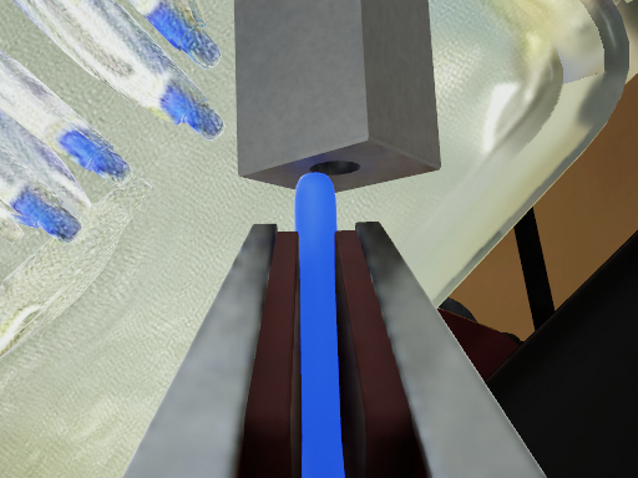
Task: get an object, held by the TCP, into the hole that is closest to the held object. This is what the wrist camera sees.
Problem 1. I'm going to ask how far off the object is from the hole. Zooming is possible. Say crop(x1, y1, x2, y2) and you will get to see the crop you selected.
crop(210, 90, 450, 330)
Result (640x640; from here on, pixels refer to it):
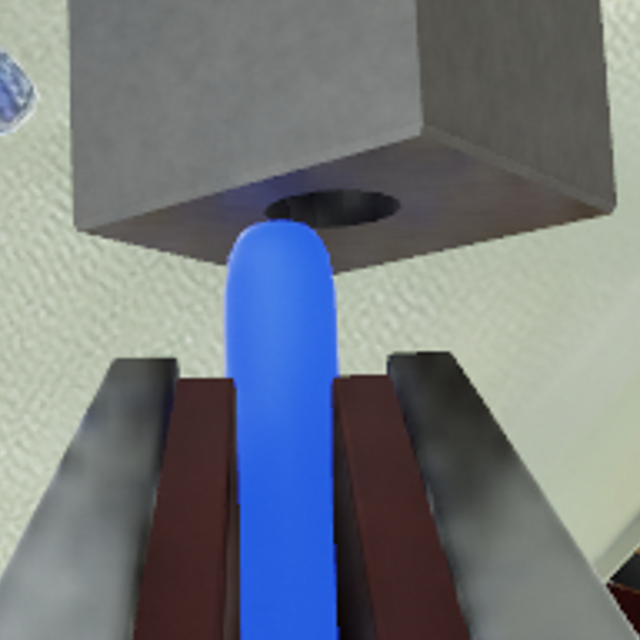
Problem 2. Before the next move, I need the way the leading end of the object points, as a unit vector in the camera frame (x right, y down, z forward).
[-0.03, -0.92, 0.40]
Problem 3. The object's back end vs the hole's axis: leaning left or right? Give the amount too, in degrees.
left, 1 deg
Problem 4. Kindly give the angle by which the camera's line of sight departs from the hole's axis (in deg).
74 deg
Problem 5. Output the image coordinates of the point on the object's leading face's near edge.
[276, 208]
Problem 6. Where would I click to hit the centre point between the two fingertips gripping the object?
[286, 573]
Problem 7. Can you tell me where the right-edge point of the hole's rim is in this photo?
[402, 206]
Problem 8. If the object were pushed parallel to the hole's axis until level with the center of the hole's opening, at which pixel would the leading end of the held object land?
[276, 196]
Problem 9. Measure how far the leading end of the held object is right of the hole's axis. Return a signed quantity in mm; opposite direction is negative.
-3.4
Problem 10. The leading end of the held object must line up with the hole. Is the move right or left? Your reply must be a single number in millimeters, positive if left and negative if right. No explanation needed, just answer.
-3.4
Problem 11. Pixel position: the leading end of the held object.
[278, 233]
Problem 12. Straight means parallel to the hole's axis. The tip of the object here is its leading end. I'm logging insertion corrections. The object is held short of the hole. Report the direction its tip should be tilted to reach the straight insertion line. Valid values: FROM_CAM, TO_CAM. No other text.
TO_CAM
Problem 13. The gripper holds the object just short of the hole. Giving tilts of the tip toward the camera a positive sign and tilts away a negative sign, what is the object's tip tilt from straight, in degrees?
-15°
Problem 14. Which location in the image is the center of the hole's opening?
[332, 209]
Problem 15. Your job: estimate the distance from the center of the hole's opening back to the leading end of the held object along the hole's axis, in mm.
2.3 mm
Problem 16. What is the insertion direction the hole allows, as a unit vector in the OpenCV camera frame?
[-0.04, -0.99, 0.14]
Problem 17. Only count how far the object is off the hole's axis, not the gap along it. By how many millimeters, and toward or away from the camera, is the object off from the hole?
3.6 mm toward the camera.
